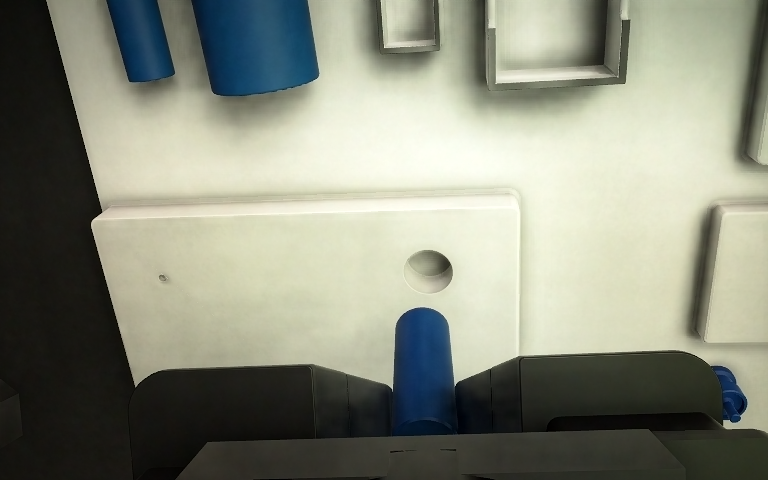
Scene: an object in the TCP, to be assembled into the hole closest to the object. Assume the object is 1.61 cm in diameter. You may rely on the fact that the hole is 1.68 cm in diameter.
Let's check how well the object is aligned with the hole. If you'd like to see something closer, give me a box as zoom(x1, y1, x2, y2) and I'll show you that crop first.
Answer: zoom(300, 200, 580, 480)
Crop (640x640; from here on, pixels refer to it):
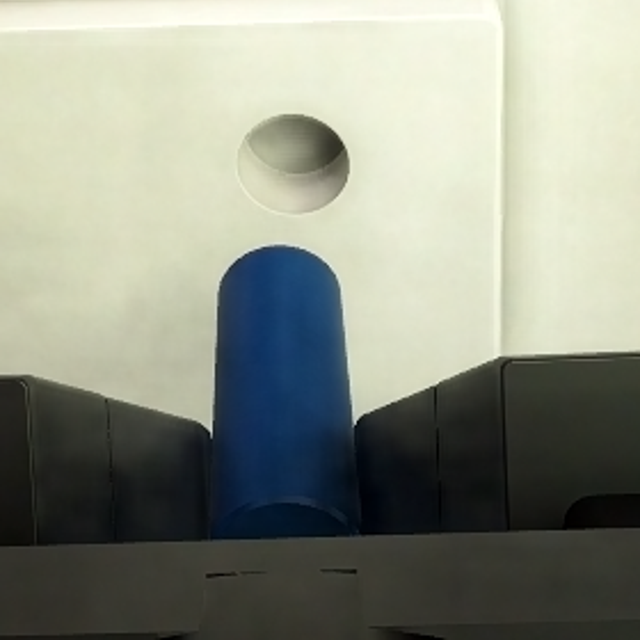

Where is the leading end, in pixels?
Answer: x=279, y=296

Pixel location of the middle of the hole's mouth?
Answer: x=292, y=165

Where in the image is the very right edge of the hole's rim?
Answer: x=348, y=171

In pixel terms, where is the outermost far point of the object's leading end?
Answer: x=274, y=347

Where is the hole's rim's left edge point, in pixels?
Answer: x=236, y=160

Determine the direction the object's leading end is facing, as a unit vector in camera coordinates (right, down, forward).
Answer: [0.04, -0.43, 0.90]

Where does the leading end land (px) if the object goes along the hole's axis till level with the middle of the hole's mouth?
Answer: x=290, y=178

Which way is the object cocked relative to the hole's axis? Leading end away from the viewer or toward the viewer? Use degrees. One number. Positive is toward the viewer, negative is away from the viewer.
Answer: 1

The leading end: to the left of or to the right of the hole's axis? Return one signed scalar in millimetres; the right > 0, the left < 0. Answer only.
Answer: -0.1

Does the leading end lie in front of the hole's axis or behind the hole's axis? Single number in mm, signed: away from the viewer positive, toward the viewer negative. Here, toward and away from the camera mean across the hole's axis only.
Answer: 2.1

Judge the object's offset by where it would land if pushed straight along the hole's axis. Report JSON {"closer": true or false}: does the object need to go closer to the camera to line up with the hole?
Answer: {"closer": true}
